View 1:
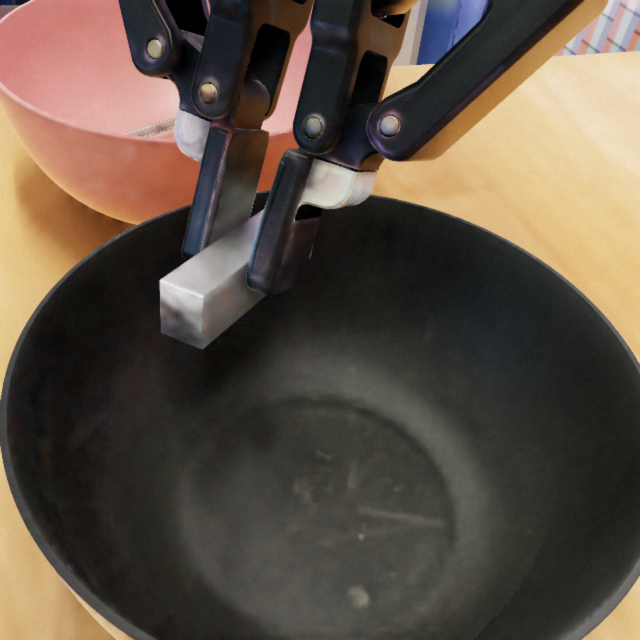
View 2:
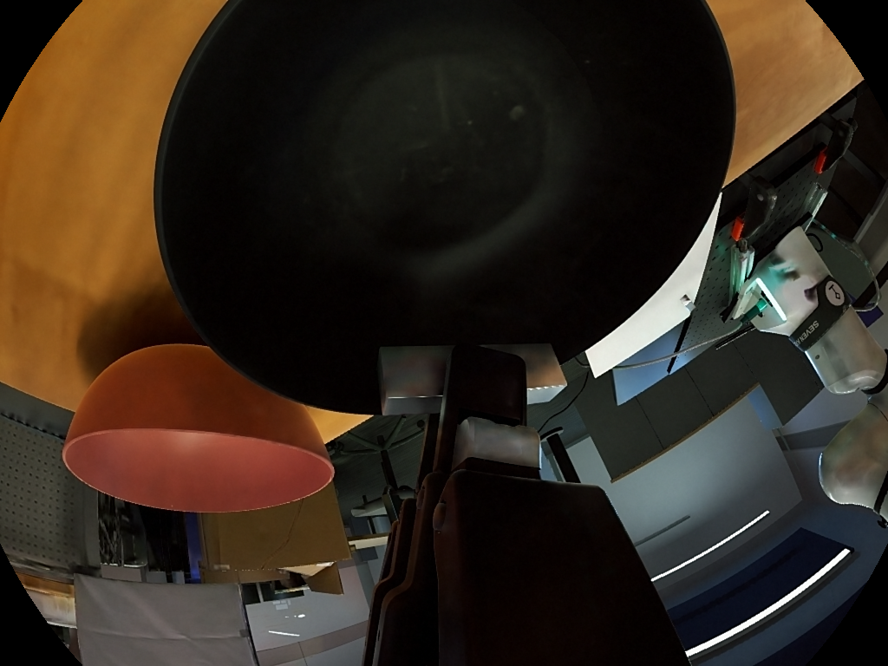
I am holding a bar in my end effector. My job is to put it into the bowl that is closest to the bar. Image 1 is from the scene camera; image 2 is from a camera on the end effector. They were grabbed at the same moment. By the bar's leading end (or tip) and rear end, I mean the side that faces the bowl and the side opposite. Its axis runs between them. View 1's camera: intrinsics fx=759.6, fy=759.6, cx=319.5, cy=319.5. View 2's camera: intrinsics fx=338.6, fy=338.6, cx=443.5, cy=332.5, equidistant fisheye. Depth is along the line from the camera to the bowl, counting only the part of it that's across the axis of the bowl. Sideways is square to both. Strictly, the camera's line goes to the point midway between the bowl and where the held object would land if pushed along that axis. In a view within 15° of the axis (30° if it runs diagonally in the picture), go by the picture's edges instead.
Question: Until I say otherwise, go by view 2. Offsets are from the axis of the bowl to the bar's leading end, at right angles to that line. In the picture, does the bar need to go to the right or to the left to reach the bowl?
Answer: It needs to go to the right.
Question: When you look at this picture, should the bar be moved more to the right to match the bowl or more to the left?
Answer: right
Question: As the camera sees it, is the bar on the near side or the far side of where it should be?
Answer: the far side
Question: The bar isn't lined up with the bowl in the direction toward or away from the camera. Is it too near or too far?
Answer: Too far
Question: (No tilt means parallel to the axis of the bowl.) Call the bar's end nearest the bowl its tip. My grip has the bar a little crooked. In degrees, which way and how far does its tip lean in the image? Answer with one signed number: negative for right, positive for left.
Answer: -8°
